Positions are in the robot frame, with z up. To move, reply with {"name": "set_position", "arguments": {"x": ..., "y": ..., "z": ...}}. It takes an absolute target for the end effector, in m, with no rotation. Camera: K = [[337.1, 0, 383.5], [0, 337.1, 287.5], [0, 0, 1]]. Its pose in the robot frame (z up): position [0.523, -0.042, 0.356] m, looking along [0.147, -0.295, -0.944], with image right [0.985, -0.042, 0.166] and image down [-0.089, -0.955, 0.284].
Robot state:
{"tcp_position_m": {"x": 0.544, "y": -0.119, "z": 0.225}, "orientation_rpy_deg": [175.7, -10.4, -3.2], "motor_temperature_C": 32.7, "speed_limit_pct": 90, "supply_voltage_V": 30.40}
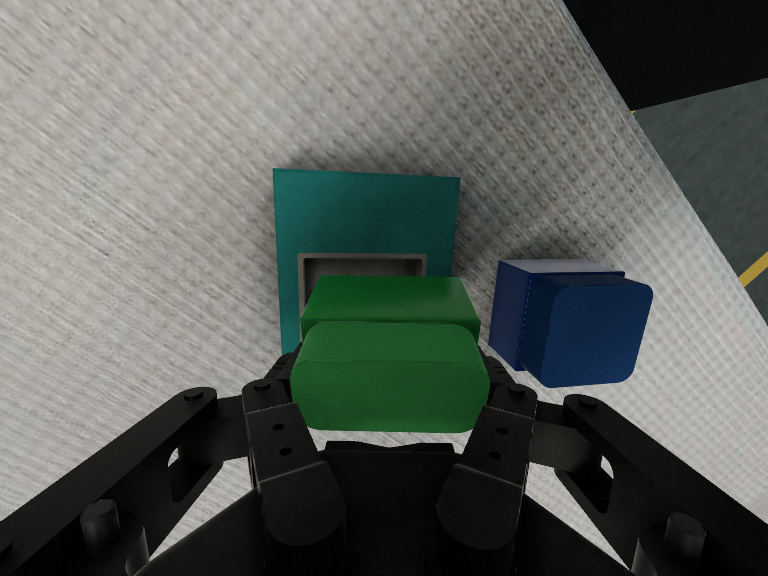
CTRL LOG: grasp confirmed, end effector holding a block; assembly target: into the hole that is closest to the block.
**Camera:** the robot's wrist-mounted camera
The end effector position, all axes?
{"x": 0.544, "y": -0.119, "z": 0.225}

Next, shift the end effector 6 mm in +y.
{"name": "set_position", "arguments": {"x": 0.544, "y": -0.113, "z": 0.225}}

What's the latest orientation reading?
[175.7, -10.4, -3.2]

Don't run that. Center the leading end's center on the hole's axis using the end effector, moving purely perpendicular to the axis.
{"name": "set_position", "arguments": {"x": 0.535, "y": -0.119, "z": 0.225}}
